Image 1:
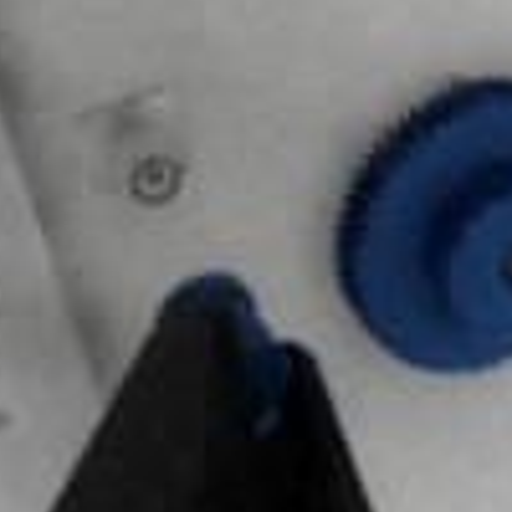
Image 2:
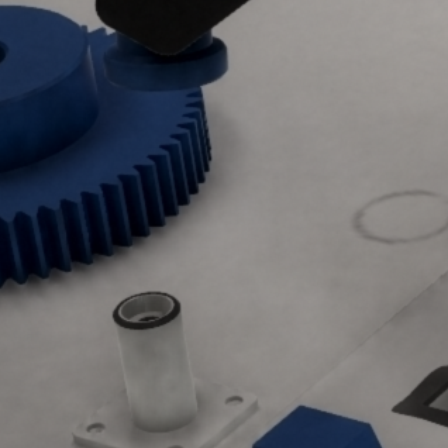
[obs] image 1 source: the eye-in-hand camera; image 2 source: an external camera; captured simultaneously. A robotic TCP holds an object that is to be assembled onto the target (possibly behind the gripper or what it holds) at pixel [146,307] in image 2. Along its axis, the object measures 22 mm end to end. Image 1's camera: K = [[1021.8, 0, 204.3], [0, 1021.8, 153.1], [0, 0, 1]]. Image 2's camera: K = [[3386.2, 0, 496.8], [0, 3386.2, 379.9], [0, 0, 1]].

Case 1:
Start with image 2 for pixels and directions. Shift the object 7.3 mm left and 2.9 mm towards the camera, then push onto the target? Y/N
No. Swing the object's tail end 6° left and 10° towards the camera, pivoting on its leading end. Then make that move, and guide it straight on.
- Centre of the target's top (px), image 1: (157, 182)
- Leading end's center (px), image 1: (201, 312)
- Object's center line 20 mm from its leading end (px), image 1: (261, 410)
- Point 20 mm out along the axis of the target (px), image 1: (193, 234)
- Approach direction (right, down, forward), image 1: [-0.30, -0.36, 0.88]
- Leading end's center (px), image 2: (166, 75)
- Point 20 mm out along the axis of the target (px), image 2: (120, 164)
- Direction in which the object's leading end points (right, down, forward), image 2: [0.03, 0.93, 0.36]
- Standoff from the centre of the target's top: 29.2 mm
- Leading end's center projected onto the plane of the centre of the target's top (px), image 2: (202, 286)
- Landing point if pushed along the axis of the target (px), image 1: (148, 225)
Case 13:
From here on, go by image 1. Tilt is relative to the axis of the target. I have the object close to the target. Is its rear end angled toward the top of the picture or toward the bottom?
Bottom
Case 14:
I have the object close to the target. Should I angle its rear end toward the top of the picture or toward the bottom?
Top
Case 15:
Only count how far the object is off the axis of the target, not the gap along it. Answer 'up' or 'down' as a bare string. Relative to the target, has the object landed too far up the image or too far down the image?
down
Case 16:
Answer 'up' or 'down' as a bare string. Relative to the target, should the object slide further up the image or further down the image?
up
